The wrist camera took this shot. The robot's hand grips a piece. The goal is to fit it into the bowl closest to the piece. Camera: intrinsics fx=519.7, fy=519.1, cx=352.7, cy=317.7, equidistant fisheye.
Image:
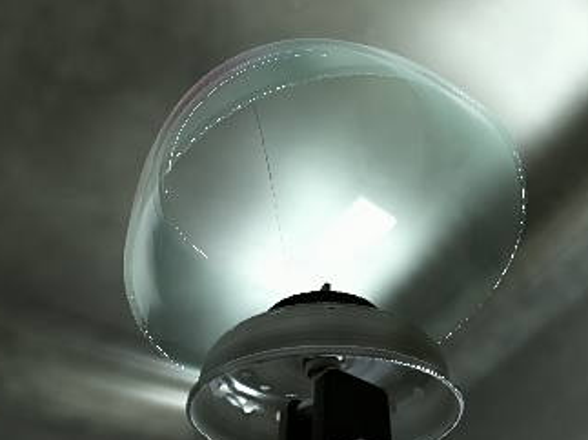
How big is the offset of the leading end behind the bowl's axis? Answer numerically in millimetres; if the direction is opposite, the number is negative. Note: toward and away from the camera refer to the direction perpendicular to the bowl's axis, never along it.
-3.2
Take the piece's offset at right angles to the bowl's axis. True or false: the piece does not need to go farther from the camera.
False
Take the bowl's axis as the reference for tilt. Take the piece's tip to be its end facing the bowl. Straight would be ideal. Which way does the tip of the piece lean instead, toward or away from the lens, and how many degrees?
Toward the lens, 3°
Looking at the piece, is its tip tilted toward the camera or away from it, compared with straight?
toward
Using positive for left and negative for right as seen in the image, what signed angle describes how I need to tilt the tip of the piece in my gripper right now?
16°
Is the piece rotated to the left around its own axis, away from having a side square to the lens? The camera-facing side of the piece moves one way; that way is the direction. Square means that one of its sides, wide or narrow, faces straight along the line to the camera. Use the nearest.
No
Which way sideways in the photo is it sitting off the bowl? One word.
left
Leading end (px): (322, 289)
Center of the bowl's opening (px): (341, 270)
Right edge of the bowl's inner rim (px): (522, 199)
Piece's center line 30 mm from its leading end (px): (324, 366)
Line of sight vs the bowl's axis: 46 deg
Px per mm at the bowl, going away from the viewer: 2.0
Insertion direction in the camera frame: [-0.30, -0.72, 0.63]
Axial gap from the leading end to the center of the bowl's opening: 8.1 mm
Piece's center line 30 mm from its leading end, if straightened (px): (348, 356)
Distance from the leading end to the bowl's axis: 9.1 mm
